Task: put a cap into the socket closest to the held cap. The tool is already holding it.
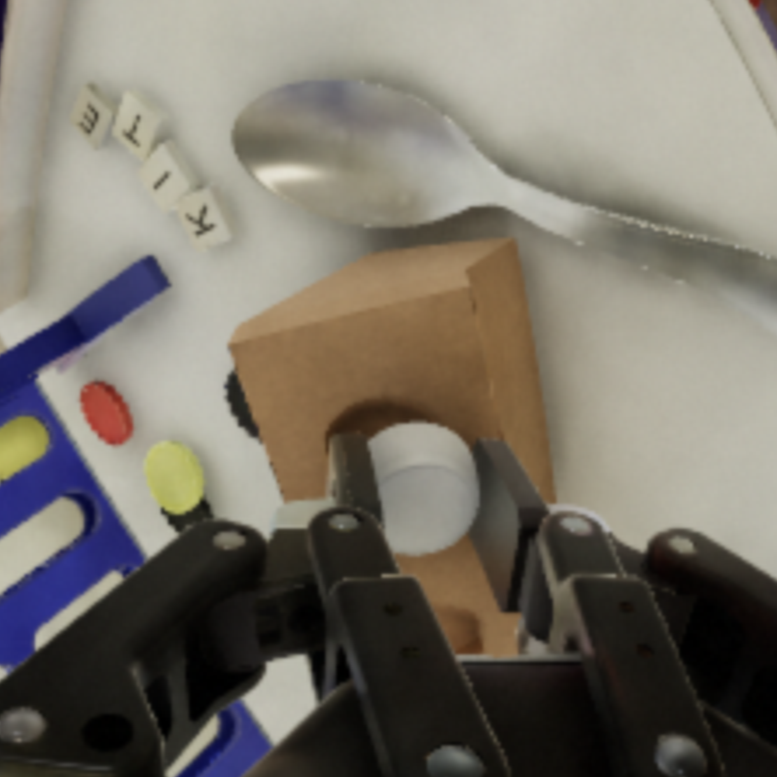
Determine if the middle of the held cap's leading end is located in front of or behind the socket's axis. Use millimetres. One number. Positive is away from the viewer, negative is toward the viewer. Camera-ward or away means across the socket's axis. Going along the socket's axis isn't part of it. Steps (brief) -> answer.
Leading end at [412, 475], socket at [385, 454]
Gap along the axis ≈ 11.6 mm
Pushed straight in, it lands at [411, 451]
Its miss has a component of 3.5 px toward the viewer
Scale that way ≈ 3.71 px/mm
Offset = 3.5 / 3.71 = 0.9 mm
Answer: -0.9
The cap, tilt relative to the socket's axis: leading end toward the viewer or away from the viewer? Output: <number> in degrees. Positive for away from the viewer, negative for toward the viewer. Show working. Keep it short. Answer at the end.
Leading end at [412, 475]
10 mm back along its center line: [418, 502]
If it were straight, that would be at [413, 499]
The difference has a component of 3.8 px away from the viewer
At about 3.98 px/mm, that's 3.8 / 3.98 = 1.0 mm
Its rear end leans asin(1.0 / 10) = 6° that way, so its leading end points toward the viewer
Answer: -6
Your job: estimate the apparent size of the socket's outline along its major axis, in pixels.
126 px
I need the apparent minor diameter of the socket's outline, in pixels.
111 px
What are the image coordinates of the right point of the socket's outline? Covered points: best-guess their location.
[448, 453]
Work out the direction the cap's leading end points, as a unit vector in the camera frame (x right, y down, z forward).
[-0.01, -0.60, 0.80]
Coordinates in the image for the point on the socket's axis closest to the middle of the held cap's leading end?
[384, 479]
